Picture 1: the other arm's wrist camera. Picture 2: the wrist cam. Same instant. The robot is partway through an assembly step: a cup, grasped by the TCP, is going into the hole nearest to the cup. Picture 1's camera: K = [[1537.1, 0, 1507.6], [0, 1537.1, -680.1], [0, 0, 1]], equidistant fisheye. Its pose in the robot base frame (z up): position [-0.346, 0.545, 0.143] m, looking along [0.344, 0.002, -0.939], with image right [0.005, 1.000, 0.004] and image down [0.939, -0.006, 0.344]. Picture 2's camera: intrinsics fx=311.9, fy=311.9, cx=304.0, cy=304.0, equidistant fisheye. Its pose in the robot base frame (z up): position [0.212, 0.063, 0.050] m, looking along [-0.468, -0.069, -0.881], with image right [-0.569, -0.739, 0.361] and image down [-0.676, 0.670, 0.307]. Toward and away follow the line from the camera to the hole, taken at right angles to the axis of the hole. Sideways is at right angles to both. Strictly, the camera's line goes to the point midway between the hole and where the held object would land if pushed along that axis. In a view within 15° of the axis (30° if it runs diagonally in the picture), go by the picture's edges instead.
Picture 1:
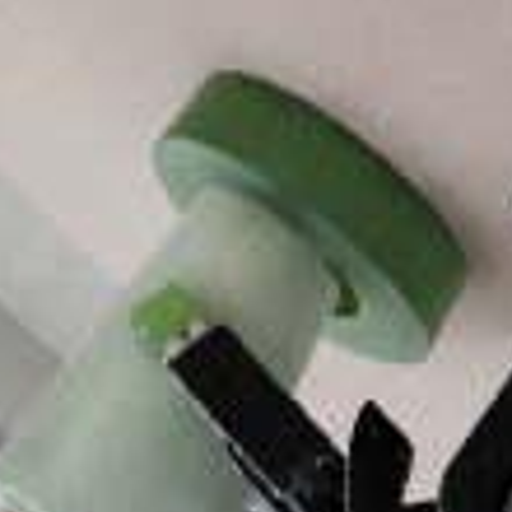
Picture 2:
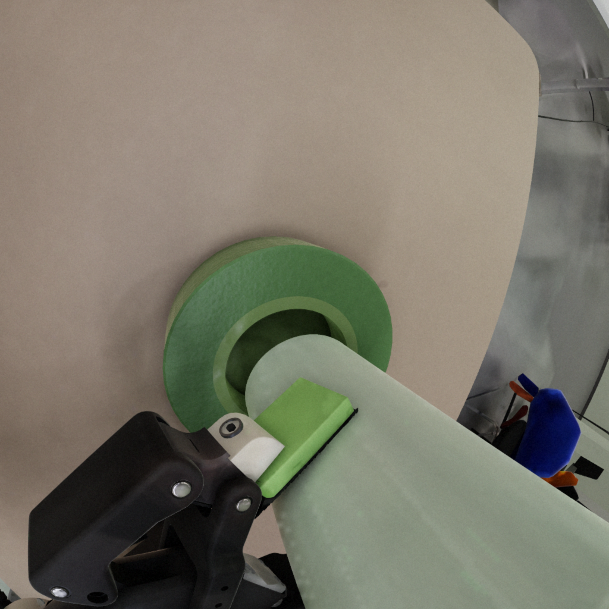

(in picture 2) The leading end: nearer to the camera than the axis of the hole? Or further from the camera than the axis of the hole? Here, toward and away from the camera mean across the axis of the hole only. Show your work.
Picture 2: leading end at [302, 387], hole at [290, 370]
Picture 1: leading end at [271, 242], hole at [286, 259]
Let g be the gap along the axis, d the offset away from picture 2's camera, and s the offset to the right in picture 2
s ≈ 0.5 mm
In picture 2 it looks 11.6 mm out along the axis: 0.58 g + 0.81 d = 11.6
In picture 1 it looks -1.8 mm out along the axis: 0.94 g - 0.27 d + 0.19 s = -1.8
Solving: g = 1.7 mm, d = 13.1 mm
Answer: further

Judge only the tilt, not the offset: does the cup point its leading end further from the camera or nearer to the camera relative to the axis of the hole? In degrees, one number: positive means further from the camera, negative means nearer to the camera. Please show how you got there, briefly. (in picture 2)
Leading end at [302, 387]
50 mm back along its center line: [342, 445]
If it were straight, that would be at [343, 445]
The difference has a component of 1.1 px nearer to the camera
At about 1.36 px/mm, that's 1.1 / 1.36 = 0.8 mm
Its back end leans asin(0.8 / 50) = 1° that way, so its leading end points further from the camera
Answer: 1

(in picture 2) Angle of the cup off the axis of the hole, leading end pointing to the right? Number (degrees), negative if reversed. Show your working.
Leading end at [302, 387]
50 mm back along its center line: [342, 445]
If it were straight, that would be at [343, 445]
The difference has a component of 0.2 px to the left
At about 2.3 px/mm, that's 0.2 / 2.3 = 0.1 mm
Its back end leans asin(0.1 / 50) = 0° that way
Answer: 0
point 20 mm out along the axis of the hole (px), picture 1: [263, 295]
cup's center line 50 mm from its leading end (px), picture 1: [213, 337]
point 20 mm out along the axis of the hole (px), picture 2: [303, 390]
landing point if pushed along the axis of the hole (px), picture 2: [301, 385]
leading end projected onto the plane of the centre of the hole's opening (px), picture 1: [273, 239]
